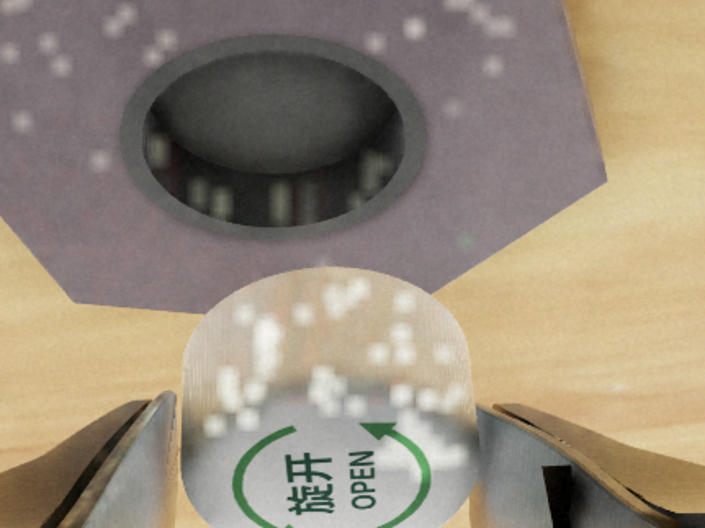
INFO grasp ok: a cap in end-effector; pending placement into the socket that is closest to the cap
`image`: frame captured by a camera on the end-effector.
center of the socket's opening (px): (274, 145)
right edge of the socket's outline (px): (405, 143)
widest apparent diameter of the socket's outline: 264 px
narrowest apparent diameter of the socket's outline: 175 px
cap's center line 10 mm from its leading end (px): (330, 442)
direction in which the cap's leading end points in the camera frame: [-0.07, -0.70, 0.71]
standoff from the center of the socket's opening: 32.4 mm
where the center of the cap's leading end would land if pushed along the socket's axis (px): (318, 141)
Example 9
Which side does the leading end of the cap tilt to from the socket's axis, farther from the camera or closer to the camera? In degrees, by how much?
10° farther
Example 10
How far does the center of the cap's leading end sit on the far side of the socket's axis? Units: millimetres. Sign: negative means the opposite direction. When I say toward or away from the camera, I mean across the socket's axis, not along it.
-0.6
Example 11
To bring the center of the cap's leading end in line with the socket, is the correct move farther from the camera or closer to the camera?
farther
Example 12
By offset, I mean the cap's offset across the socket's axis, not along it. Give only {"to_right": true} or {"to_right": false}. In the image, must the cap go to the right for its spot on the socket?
{"to_right": false}
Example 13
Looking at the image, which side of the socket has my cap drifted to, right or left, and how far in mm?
Right, 5.2 mm
